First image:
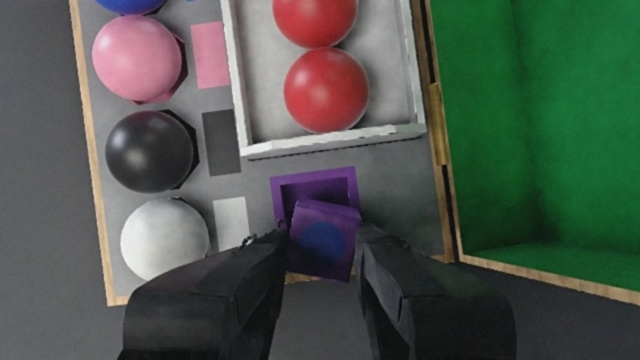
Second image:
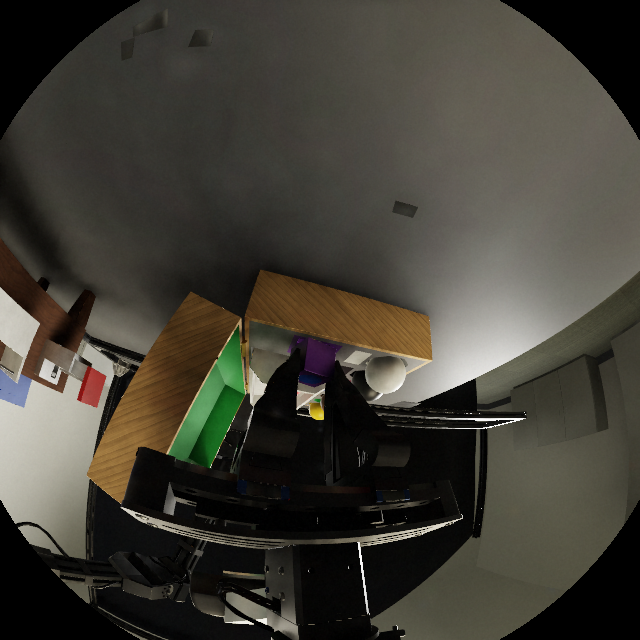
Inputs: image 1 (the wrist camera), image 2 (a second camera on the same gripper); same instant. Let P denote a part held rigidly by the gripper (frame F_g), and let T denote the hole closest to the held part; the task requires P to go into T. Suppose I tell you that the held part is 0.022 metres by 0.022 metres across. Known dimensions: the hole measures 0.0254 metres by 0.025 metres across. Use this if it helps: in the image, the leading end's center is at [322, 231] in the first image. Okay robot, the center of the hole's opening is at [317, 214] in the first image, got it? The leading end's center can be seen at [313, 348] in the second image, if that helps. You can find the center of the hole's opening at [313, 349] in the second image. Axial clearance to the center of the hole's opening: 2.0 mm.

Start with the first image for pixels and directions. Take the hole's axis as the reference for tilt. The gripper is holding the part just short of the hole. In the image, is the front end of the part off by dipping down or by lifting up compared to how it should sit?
up

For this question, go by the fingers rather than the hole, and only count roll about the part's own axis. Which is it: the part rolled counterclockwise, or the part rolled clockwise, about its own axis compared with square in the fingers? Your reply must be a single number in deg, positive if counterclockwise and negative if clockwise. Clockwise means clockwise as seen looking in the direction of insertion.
-11

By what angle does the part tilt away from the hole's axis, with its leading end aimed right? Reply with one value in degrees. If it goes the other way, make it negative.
0

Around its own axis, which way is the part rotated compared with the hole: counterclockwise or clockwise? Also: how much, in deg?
18° clockwise

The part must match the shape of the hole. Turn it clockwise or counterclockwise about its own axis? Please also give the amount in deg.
18° counterclockwise

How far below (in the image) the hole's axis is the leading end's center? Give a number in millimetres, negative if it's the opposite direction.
6.3
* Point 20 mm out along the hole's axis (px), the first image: [316, 218]
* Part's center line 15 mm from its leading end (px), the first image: [322, 240]
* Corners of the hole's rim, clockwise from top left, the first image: [279, 184], [347, 177], [355, 244], [287, 251]
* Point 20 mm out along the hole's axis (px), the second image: [308, 377]
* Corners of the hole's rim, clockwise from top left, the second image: [298, 338], [336, 347], [325, 359], [292, 351]
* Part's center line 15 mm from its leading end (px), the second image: [310, 369]
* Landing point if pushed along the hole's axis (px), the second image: [313, 345]
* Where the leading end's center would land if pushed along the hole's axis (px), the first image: [322, 231]
